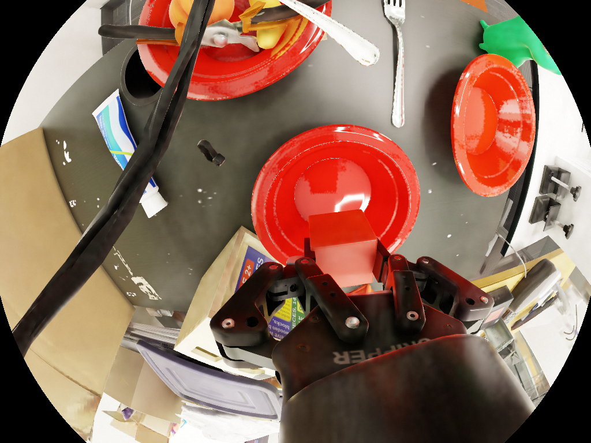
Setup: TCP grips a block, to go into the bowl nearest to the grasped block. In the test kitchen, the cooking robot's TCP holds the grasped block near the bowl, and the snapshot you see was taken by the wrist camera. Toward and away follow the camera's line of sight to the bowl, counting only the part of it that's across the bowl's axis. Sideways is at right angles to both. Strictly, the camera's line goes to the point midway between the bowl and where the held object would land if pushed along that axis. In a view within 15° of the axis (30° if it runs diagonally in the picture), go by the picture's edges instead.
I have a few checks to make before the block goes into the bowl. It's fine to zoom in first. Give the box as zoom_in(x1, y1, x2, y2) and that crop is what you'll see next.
zoom_in(240, 80, 500, 340)
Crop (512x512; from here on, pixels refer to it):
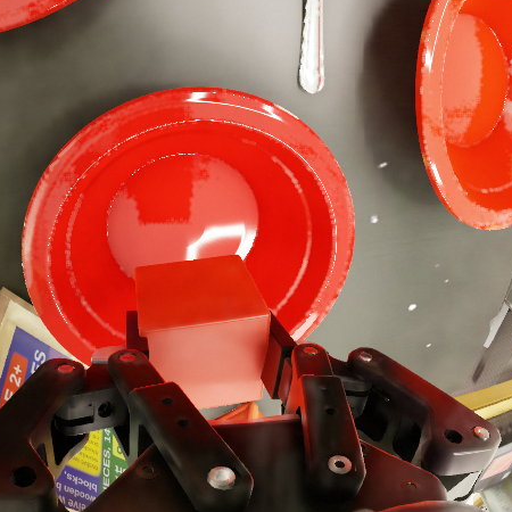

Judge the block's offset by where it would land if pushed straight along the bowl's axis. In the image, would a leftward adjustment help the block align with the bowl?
No

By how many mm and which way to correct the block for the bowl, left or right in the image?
8.1 mm right

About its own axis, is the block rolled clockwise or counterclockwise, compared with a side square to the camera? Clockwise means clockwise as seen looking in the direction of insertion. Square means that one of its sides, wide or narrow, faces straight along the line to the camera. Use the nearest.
clockwise

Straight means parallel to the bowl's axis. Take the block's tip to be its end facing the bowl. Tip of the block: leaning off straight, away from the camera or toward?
Away

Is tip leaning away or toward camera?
away

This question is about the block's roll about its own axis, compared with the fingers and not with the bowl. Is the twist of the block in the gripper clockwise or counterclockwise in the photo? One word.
counterclockwise

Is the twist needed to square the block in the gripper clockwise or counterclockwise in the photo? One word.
clockwise
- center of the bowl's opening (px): (198, 271)
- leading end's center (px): (190, 302)
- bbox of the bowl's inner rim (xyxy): [50, 122, 333, 376]
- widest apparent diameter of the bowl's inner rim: 288 px
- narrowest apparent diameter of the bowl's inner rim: 248 px
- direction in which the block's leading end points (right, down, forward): [0.01, -0.51, 0.86]
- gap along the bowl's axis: 0.0203 m
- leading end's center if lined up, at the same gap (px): (206, 294)
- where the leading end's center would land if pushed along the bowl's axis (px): (184, 278)
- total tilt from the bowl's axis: 1.8°
